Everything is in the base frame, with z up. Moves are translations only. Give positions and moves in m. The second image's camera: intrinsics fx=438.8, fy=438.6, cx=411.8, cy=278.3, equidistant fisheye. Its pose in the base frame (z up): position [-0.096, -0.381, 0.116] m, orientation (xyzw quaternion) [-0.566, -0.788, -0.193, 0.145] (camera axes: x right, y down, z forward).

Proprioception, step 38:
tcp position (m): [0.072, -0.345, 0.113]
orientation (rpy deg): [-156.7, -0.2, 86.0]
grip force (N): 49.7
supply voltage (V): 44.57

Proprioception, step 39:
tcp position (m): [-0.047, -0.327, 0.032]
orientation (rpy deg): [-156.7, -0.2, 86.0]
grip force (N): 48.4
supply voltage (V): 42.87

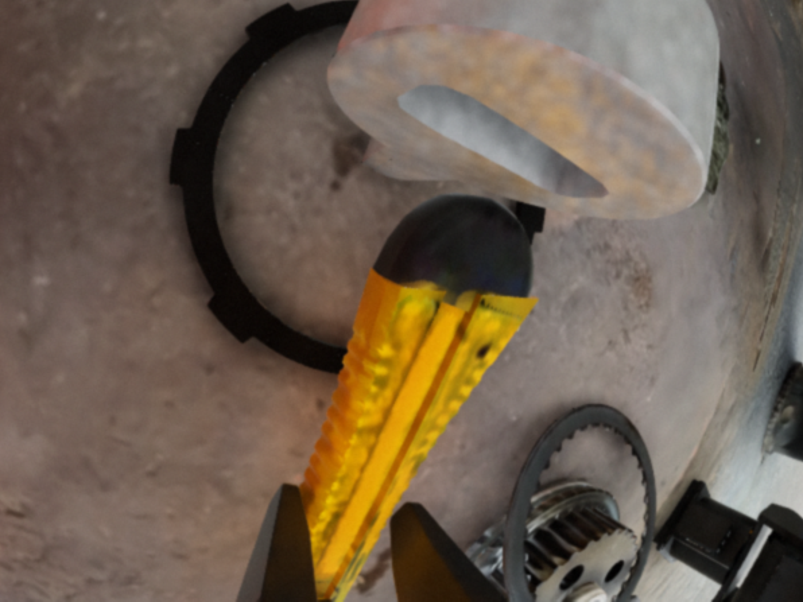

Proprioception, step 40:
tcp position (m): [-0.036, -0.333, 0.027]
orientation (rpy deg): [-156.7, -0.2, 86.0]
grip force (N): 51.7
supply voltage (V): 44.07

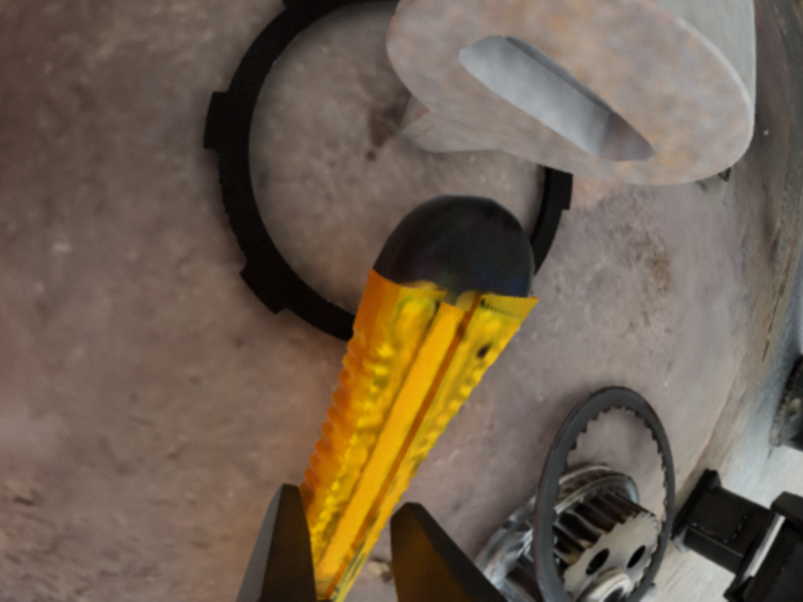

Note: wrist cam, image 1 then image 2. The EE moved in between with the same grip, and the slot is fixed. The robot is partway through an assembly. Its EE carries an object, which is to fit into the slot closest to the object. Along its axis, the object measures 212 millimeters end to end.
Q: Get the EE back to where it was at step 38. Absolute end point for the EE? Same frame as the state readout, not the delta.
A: [0.072, -0.345, 0.113]
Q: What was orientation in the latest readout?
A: [-156.7, -0.2, 86.0]
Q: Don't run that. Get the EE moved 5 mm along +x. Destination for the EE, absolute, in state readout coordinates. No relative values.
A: [-0.031, -0.333, 0.027]
